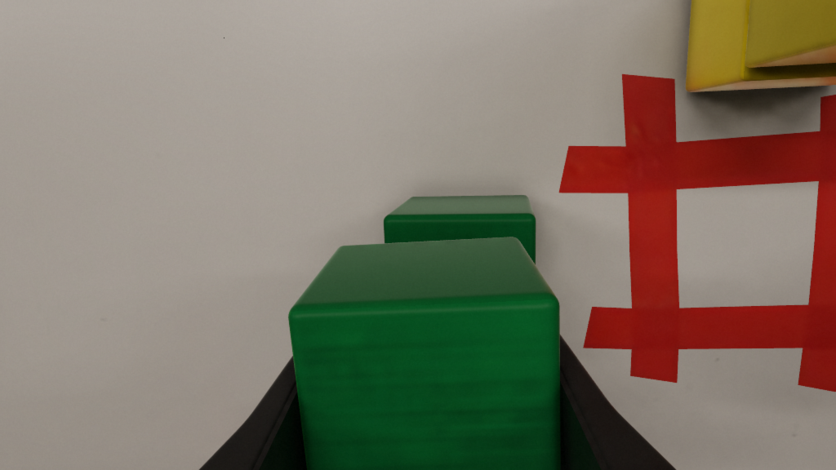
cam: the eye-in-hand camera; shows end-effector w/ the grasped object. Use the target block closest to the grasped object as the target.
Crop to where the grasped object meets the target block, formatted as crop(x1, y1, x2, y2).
crop(260, 110, 620, 470)
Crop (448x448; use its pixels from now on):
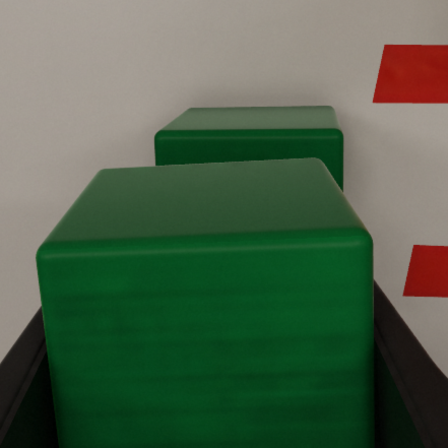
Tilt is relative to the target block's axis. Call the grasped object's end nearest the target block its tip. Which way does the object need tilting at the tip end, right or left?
Right
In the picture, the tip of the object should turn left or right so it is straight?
right
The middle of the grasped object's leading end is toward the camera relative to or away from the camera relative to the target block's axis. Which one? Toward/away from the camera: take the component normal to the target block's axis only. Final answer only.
Away
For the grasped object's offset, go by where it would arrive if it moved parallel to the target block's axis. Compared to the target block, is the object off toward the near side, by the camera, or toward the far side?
Toward the far side, 3.5 mm.
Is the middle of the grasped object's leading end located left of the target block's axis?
Yes
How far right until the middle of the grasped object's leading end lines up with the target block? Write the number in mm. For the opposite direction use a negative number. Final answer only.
3.8
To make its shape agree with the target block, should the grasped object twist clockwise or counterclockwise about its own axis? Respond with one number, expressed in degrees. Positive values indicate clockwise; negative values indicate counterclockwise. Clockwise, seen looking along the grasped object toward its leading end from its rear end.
1
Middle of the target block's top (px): (247, 223)
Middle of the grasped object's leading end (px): (214, 267)
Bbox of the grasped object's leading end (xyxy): [97, 155, 326, 368]
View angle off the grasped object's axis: 22°
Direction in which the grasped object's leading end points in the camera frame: [0.04, -0.21, 0.98]
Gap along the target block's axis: 26.0 mm
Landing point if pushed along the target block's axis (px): (229, 230)
